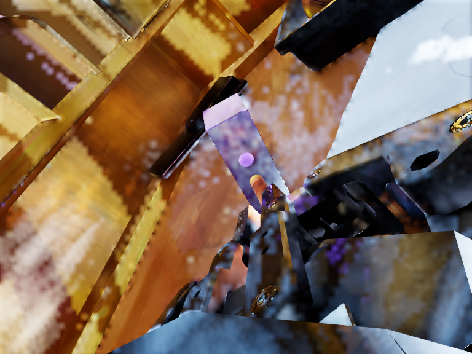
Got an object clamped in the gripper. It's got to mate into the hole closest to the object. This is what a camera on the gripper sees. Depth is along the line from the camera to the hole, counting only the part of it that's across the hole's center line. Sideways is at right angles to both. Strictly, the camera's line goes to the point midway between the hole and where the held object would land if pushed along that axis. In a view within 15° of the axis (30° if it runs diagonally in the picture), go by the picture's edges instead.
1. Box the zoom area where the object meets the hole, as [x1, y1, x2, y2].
[200, 110, 300, 210]
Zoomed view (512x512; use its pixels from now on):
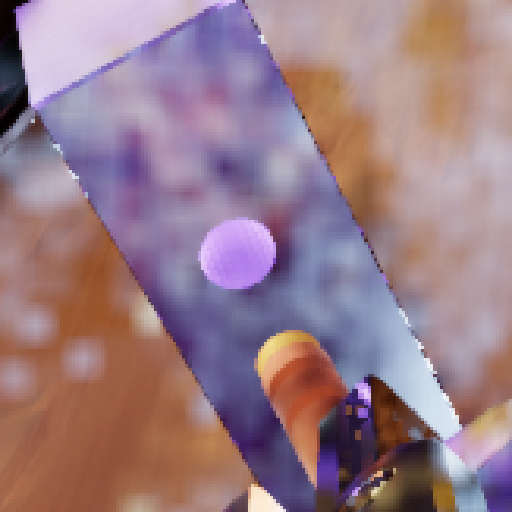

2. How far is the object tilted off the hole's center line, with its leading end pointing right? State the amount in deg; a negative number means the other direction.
-3.9

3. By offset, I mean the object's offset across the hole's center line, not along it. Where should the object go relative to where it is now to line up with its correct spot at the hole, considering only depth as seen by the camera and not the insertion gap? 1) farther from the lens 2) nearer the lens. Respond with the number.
2

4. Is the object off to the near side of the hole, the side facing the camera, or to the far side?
far

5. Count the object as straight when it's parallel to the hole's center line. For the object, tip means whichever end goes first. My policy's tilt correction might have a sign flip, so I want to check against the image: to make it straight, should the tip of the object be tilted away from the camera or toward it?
The tip should be tilted away from the camera.

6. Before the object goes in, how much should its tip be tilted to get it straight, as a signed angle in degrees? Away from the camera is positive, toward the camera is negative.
+7.2°

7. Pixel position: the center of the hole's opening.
(238, 254)

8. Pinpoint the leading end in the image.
(287, 358)

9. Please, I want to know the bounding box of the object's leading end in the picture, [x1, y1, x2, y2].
[255, 329, 320, 386]

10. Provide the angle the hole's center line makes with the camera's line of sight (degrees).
25.9°

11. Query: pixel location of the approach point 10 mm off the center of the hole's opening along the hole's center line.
(252, 290)

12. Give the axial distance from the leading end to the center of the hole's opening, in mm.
14 mm

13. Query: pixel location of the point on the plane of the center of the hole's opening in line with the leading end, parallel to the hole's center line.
(266, 305)
